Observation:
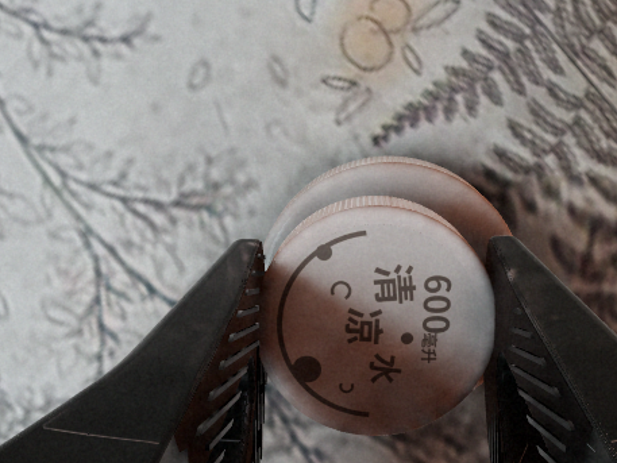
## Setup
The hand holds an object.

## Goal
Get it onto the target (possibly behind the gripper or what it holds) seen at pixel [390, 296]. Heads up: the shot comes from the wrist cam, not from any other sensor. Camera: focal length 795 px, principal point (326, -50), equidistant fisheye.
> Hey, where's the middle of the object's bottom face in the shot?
(374, 302)

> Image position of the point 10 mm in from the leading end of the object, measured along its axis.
(375, 316)

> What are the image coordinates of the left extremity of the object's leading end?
(264, 301)

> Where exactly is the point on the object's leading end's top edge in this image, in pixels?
(374, 195)

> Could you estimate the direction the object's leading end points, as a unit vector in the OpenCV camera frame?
[0.04, 0.26, 0.96]

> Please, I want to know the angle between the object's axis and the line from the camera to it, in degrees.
10 deg

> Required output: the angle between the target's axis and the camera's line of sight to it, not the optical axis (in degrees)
12 deg

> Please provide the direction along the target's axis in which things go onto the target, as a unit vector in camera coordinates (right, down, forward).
[0.05, 0.23, 0.97]

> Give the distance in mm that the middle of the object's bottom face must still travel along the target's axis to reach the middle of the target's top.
Can't tell exactly when looking along the axis: probably 0 to 13 mm. A side view would help.

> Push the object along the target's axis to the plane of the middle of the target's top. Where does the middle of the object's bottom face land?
(373, 294)

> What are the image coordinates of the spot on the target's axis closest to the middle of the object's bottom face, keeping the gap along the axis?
(391, 304)
